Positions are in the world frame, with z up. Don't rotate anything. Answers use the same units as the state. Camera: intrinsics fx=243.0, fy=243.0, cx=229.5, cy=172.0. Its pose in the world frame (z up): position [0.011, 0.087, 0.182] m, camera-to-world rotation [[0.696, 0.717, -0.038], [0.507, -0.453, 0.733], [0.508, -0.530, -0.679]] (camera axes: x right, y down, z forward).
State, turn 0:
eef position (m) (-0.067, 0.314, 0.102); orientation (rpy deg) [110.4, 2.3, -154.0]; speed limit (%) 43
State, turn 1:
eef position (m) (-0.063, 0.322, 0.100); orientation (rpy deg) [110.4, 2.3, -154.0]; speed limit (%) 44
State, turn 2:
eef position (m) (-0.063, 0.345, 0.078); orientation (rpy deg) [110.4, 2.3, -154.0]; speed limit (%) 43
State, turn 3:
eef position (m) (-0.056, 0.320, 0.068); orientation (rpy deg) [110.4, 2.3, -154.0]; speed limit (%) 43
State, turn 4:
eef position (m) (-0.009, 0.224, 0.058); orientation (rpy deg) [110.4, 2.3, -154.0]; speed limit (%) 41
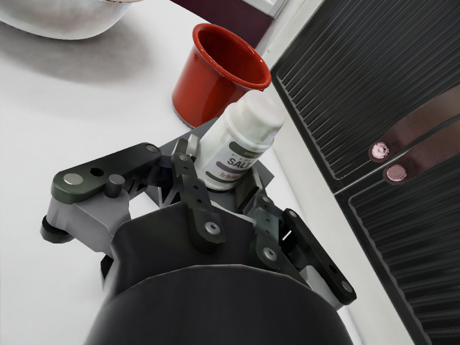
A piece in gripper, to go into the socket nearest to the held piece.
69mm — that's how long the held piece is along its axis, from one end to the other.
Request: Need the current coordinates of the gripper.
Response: (-0.009, 0.224, 0.058)
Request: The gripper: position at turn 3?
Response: (-0.056, 0.320, 0.068)
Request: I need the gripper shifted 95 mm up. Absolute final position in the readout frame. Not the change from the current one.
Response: (-0.009, 0.224, 0.153)
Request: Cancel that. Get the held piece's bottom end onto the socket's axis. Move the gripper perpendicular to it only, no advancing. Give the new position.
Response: (-0.008, 0.224, 0.058)
